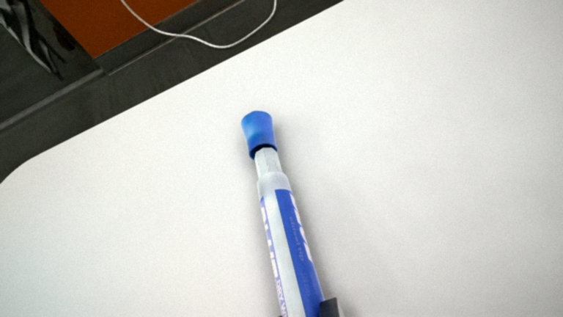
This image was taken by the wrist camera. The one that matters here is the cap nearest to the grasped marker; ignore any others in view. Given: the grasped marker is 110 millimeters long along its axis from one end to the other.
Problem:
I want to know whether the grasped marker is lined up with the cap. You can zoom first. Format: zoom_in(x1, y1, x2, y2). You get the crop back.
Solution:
zoom_in(200, 130, 320, 250)
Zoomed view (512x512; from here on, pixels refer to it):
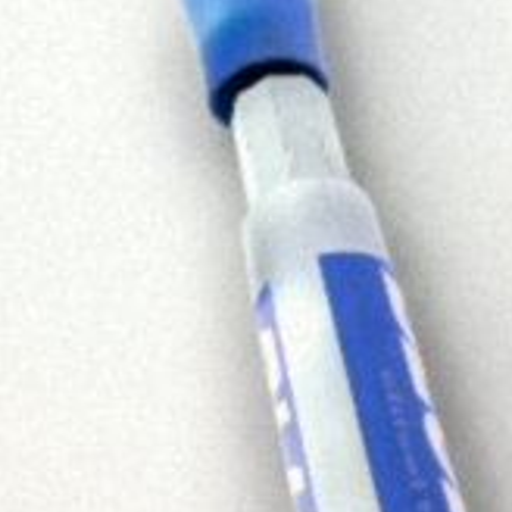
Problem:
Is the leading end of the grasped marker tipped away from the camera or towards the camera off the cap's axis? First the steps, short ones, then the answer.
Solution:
If it were straight, the grasped marker would be seen about 52° from end-on
It's seen about 47° from end-on
Its back end leans 52 - 47 = 5° towards the camera, so its leading end points away from the camera
So: away
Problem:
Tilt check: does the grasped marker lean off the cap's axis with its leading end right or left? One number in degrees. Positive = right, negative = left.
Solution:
-1
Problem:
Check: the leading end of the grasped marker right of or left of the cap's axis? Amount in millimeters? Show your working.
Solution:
Leading end at (279, 109), cap at (268, 96)
Gap along the axis ≈ 1.1 mm
Pushed straight in, it lands at (278, 102)
Its miss has a component of 8.1 px right
Scale that way ≈ 7.7 px/mm
Offset = 8.1 / 7.7 = 1.1 mm
So: 1.1 mm right
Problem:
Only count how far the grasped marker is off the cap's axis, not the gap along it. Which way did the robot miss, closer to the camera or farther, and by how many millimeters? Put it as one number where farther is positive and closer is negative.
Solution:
+1.8 mm
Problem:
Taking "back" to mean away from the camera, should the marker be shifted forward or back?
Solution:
forward
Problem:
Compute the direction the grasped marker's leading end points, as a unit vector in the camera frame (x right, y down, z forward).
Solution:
[-0.20, -0.72, 0.66]
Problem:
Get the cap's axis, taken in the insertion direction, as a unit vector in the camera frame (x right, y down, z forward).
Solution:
[-0.20, -0.77, 0.60]
